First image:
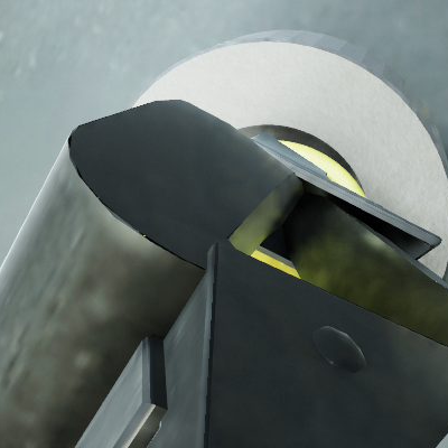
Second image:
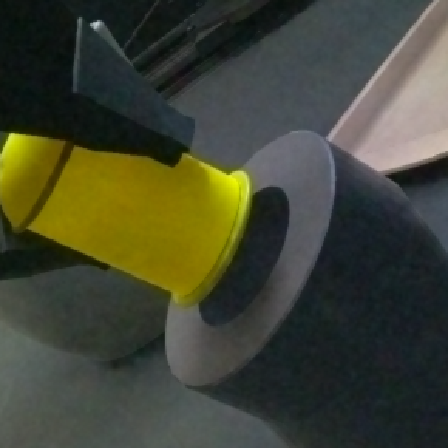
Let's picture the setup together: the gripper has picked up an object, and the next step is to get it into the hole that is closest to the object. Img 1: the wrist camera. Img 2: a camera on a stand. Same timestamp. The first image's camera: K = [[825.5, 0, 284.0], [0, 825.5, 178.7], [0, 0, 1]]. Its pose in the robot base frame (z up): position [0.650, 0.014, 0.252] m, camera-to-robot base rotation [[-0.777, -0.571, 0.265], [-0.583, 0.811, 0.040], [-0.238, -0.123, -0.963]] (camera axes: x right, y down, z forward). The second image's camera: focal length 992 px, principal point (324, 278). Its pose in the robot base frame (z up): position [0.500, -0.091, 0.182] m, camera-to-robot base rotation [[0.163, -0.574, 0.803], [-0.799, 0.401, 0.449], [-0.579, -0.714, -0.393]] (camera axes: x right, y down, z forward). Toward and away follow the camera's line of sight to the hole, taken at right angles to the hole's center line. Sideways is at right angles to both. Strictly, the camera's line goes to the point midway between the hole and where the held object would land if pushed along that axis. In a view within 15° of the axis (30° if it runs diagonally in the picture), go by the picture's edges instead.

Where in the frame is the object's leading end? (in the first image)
(278, 236)
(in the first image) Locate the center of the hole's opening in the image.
(270, 222)
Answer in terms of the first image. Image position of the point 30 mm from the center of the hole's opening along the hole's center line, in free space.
(239, 279)
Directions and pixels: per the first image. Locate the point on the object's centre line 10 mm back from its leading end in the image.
(265, 257)
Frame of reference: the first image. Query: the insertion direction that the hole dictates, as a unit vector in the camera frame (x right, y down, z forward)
[0.14, -0.23, 0.96]
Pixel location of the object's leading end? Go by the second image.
(214, 240)
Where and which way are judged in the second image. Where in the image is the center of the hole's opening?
(242, 255)
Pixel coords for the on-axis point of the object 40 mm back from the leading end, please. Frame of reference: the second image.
(51, 163)
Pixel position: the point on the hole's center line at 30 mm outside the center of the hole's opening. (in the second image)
(132, 197)
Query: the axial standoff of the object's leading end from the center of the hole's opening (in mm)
9.2 mm
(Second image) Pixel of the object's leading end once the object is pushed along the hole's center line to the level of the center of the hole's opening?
(246, 257)
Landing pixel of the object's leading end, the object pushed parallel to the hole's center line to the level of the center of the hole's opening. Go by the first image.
(285, 221)
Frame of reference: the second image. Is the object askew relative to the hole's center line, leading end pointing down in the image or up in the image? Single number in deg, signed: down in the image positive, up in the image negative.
-2
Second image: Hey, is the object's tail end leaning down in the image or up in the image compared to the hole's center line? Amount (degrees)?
Down, 2 deg
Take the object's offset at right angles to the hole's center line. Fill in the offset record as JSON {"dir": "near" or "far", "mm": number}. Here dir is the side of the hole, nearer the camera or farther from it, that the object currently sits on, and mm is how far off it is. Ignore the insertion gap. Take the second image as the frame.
{"dir": "near", "mm": 2.9}
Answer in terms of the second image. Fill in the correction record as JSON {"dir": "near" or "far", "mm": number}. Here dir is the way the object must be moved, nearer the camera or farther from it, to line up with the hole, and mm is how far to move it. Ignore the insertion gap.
{"dir": "far", "mm": 2.9}
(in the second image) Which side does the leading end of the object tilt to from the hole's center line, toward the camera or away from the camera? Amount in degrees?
Toward, 5 deg
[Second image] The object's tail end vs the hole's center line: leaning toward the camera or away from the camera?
Away
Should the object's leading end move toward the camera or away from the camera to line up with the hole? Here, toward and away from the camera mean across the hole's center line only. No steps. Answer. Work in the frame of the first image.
Away
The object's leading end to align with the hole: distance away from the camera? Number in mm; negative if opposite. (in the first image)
1.7
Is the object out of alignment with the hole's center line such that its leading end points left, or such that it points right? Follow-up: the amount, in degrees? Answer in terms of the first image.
Right, 3 deg
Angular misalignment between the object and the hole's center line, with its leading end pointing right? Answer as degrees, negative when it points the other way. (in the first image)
3
